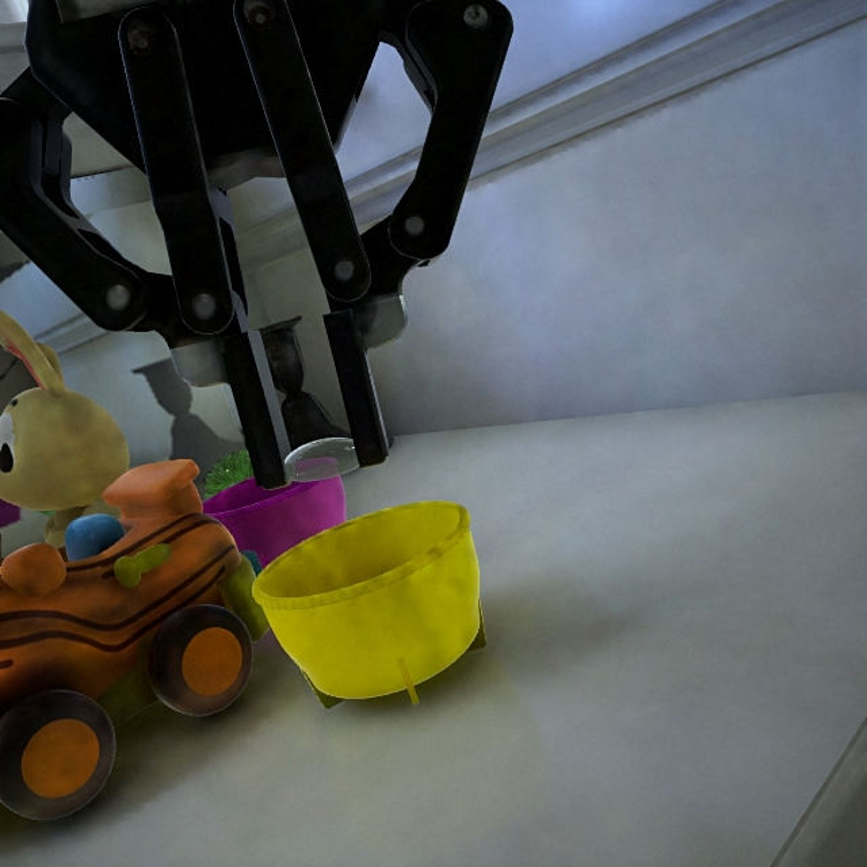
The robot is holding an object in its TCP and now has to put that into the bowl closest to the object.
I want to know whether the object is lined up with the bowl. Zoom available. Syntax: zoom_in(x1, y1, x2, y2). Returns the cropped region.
zoom_in(200, 320, 550, 670)
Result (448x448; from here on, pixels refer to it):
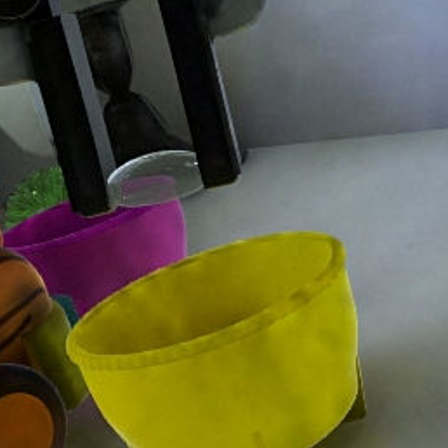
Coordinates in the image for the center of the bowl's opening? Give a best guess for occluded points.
(204, 289)
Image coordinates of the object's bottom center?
(162, 193)
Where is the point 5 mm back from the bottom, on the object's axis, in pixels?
(156, 169)
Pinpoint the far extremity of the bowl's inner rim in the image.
(192, 257)
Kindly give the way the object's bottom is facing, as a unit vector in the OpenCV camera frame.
[0.24, 0.94, -0.24]
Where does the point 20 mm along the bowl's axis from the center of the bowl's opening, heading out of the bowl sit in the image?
(171, 198)
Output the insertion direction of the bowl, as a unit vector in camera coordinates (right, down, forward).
[0.31, 0.93, 0.19]
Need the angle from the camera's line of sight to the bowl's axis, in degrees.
74
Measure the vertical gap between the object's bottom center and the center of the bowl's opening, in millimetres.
23.0
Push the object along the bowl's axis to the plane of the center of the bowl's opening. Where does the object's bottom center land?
(201, 301)
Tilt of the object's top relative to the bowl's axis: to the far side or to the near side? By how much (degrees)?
24 degrees to the far side
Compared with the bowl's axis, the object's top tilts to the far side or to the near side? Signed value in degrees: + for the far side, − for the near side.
+24
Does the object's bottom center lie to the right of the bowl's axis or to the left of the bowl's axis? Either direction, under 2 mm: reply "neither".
neither
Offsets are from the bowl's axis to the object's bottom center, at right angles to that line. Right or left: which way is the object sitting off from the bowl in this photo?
left
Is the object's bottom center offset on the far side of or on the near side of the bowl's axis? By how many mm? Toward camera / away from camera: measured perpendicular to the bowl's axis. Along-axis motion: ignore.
7.4 mm to the near side
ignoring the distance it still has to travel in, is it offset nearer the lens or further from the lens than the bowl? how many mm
nearer the lens, 7.4 mm
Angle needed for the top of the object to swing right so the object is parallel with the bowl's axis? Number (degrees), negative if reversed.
-7
